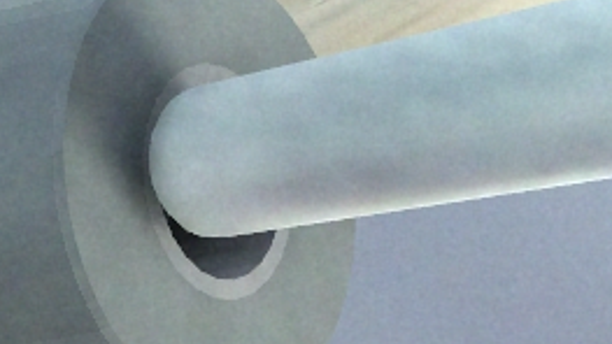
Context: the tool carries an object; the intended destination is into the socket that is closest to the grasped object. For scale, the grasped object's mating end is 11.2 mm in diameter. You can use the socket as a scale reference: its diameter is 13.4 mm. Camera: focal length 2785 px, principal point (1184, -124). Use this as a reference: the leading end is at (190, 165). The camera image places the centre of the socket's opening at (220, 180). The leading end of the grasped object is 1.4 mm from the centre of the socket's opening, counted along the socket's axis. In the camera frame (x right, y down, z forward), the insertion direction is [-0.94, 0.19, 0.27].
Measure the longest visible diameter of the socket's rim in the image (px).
199 px
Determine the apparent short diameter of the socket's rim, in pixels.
122 px
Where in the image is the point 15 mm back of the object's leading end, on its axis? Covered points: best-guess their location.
(378, 129)
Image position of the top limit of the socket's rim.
(203, 82)
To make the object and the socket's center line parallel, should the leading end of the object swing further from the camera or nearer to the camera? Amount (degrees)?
Nearer, 3°
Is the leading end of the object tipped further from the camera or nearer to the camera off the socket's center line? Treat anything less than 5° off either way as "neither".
neither
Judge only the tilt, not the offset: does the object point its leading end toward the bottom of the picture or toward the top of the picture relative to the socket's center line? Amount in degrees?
0°
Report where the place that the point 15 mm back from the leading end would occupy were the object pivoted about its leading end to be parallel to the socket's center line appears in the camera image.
(386, 127)
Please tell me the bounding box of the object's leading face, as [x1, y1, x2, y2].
[138, 90, 240, 240]
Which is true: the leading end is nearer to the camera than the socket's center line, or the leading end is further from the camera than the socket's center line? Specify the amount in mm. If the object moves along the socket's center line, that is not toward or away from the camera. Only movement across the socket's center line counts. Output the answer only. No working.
Nearer, 4.8 mm
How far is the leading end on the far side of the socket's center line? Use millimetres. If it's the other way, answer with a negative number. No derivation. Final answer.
-4.8
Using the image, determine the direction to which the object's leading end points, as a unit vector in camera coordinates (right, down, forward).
[-0.93, 0.19, 0.33]
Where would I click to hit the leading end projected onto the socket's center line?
(238, 177)
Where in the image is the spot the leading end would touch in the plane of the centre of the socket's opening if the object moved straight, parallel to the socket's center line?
(172, 168)
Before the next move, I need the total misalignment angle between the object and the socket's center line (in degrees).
3°
